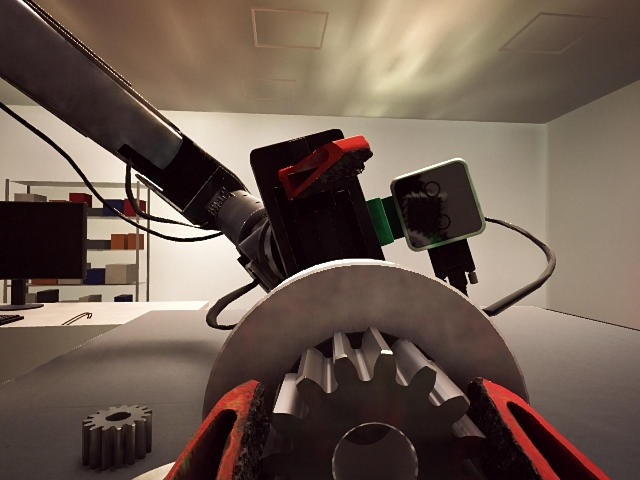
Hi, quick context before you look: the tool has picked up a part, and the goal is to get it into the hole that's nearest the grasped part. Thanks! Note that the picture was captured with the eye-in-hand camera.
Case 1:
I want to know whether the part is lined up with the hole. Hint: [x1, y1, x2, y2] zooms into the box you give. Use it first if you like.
[200, 160, 520, 480]
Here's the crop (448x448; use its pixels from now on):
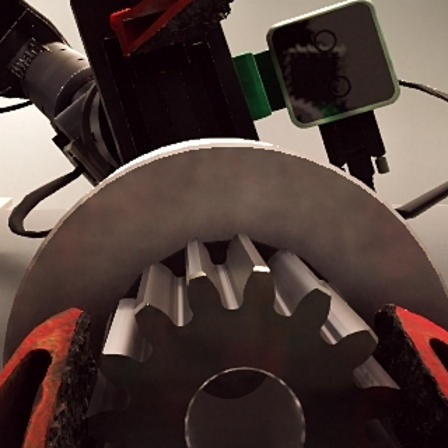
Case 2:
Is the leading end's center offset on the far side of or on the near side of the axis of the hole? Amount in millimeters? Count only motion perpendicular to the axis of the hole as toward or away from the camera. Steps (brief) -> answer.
Leading end at (228, 354), hole at (232, 374)
Gap along the axis ≈ 0.8 mm
Pushed straight in, it lands at (227, 352)
Its miss has a component of 22.1 px to the near side
Scale that way ≈ 5.71 px/mm
Offset = 22.1 / 5.71 = 3.9 mm
=> near side, 3.9 mm
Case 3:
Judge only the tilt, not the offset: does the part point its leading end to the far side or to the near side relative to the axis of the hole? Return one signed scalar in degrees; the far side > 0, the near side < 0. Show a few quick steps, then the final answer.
Leading end at (228, 354)
20 mm back along its center line: (240, 409)
If it were straight, that would be at (240, 411)
The difference has a component of 2.1 px to the near side
At about 7.18 px/mm, that's 2.1 / 7.18 = 0.3 mm
Its back end leans asin(0.3 / 20) = 1° that way, so its leading end points to the far side
=> +1
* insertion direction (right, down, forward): [0.02, 0.02, 1.00]
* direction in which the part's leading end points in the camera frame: [0.02, 0.03, 1.00]
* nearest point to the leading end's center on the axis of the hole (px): (232, 376)
